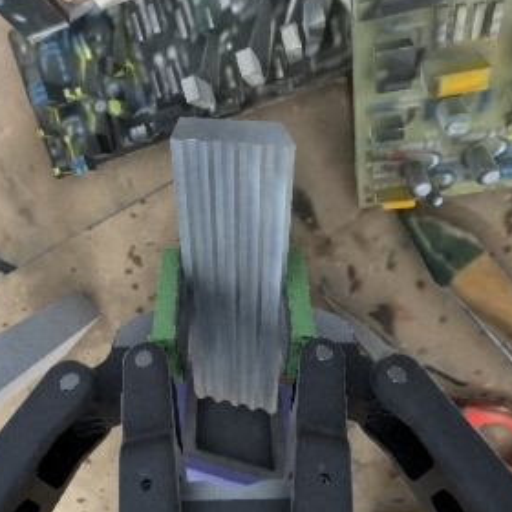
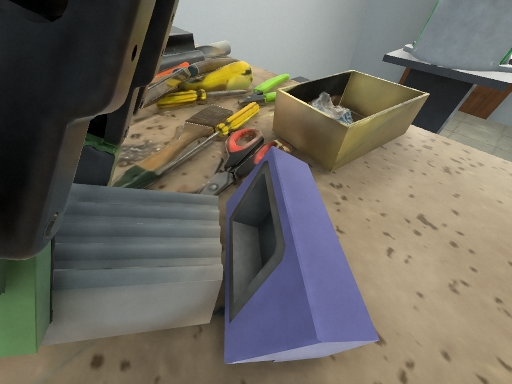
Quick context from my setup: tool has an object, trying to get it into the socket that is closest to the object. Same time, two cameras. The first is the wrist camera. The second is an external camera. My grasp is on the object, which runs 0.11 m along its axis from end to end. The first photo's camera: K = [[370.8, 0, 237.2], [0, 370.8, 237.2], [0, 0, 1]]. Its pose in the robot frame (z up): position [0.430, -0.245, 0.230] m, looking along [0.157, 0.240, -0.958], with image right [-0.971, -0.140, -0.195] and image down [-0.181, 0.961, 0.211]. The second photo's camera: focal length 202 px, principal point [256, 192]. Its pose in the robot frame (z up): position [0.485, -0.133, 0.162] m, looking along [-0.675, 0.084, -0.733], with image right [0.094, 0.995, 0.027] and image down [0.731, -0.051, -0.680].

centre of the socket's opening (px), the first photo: [233, 421]
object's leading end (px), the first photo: [233, 377]
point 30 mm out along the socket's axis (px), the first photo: [233, 392]
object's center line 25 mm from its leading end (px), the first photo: [232, 336]
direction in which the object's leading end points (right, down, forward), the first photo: [0.01, 0.87, 0.50]
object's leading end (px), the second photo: [214, 254]
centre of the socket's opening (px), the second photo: [250, 232]
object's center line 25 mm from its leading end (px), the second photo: [145, 256]
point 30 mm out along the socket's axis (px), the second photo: [172, 212]
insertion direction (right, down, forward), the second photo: [0.83, 0.31, 0.45]
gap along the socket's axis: 8.1 mm
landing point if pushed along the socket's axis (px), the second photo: [231, 258]
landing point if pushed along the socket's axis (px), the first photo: [233, 385]

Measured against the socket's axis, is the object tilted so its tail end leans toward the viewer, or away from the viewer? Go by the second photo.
away

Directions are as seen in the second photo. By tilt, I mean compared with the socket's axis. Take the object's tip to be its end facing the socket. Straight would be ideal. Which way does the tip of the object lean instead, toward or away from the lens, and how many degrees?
Toward the lens, 10°

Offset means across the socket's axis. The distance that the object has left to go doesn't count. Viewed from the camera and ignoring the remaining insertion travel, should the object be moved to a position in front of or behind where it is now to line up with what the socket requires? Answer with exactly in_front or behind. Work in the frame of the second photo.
in_front

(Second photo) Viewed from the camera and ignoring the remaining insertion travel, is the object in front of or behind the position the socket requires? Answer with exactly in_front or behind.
behind

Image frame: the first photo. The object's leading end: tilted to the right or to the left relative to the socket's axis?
right

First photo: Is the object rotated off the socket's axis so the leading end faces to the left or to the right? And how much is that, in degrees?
2° right

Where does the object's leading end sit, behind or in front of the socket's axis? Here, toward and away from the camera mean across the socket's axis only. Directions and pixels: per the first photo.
behind

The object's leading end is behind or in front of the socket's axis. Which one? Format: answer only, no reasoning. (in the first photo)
behind
